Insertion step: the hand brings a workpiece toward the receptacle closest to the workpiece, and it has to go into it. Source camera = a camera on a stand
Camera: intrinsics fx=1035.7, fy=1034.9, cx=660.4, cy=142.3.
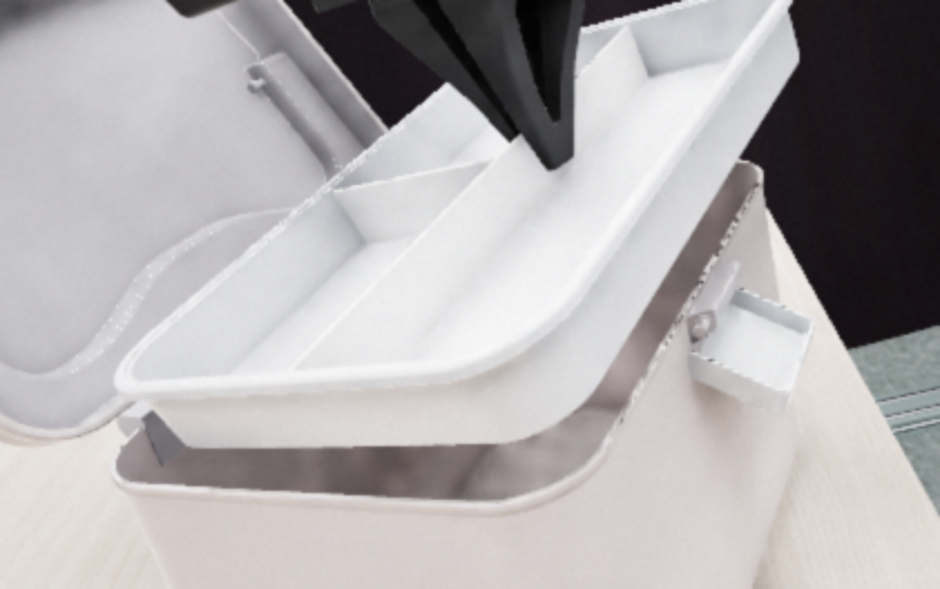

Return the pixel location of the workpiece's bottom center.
(526, 222)
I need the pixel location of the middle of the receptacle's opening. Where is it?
(487, 289)
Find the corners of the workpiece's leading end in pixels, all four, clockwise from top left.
(155, 454), (508, 114), (813, 44), (565, 446)
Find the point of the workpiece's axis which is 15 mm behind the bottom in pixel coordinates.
(507, 184)
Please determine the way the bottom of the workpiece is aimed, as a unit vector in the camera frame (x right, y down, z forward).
[0.38, 0.85, 0.36]
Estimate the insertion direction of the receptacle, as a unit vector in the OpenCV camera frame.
[0.20, 0.93, 0.31]
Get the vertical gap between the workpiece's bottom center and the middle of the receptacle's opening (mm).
24.6
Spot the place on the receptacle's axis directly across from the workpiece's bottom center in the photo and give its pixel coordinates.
(469, 225)
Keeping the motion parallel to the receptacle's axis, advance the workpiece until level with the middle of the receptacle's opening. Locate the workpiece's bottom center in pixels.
(544, 288)
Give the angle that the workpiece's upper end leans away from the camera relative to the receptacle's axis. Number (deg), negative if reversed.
-1
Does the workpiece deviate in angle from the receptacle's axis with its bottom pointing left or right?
Right
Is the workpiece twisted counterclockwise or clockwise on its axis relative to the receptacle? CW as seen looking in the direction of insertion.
Clockwise
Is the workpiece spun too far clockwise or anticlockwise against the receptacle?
clockwise
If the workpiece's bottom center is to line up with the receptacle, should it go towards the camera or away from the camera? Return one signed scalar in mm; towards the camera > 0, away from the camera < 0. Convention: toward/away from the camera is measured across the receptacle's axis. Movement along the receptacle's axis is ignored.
-13.0
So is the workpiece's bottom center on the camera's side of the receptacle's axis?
Yes
